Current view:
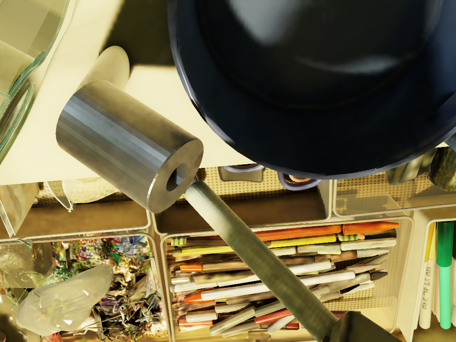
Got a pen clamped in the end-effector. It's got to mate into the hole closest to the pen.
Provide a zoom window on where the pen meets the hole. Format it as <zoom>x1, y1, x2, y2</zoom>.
<zoom>130, 120, 270, 260</zoom>
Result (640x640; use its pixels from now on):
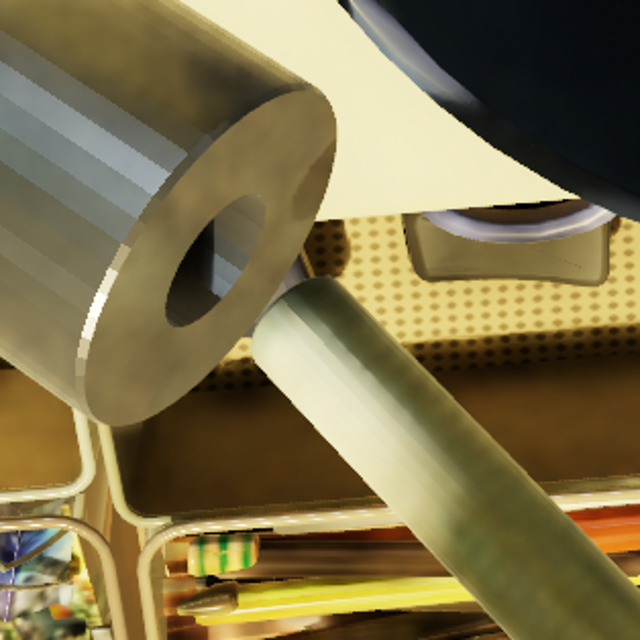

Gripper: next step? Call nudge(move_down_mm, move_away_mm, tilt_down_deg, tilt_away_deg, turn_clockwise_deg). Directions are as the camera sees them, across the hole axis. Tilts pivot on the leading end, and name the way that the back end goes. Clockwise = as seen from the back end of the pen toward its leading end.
nudge(-0.3, -3.3, -11, 10, 0)

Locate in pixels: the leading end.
(293, 317)

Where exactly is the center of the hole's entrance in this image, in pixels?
(216, 260)

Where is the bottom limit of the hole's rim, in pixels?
(171, 326)

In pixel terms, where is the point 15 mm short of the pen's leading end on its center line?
(431, 462)

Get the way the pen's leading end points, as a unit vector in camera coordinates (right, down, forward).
[-0.63, -0.62, 0.46]

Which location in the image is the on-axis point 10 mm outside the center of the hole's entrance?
(332, 338)

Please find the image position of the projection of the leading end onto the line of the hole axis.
(283, 305)

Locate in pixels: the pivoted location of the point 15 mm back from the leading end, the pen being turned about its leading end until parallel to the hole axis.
(469, 436)

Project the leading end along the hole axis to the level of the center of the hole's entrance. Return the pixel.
(228, 273)

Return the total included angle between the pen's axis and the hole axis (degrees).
15.0
